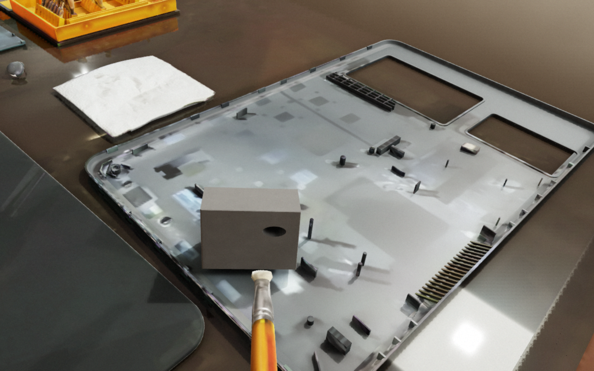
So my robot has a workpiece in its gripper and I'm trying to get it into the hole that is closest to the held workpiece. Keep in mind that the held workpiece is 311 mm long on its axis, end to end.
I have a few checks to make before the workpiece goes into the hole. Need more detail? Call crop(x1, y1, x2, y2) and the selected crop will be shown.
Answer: crop(200, 180, 340, 320)
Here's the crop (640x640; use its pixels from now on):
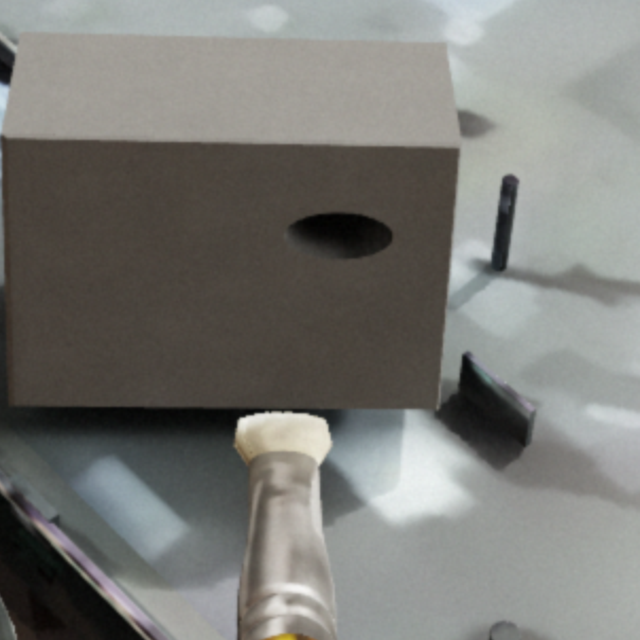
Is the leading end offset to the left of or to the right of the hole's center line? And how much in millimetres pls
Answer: left, 7 mm
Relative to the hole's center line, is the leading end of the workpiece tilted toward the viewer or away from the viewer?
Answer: away
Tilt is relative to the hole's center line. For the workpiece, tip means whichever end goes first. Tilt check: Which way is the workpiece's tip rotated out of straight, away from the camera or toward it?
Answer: The tip is rotated 8° away from the camera.
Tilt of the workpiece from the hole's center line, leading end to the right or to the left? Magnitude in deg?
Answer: 0°
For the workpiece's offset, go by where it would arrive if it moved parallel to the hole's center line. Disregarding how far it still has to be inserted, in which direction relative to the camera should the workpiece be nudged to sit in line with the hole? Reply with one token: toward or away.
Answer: away
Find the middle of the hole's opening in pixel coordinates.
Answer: [338, 236]
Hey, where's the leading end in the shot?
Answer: [282, 414]
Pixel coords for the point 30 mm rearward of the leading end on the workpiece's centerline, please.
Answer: [285, 580]
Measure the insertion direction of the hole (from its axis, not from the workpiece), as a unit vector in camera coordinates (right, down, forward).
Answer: [-0.07, -0.47, 0.88]
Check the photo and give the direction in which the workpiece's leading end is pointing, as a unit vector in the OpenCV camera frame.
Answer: [-0.08, -0.34, 0.94]
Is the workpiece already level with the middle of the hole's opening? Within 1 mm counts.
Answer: no
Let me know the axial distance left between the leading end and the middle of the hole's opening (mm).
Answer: 40 mm
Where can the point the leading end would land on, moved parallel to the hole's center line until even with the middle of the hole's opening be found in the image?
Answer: [278, 203]
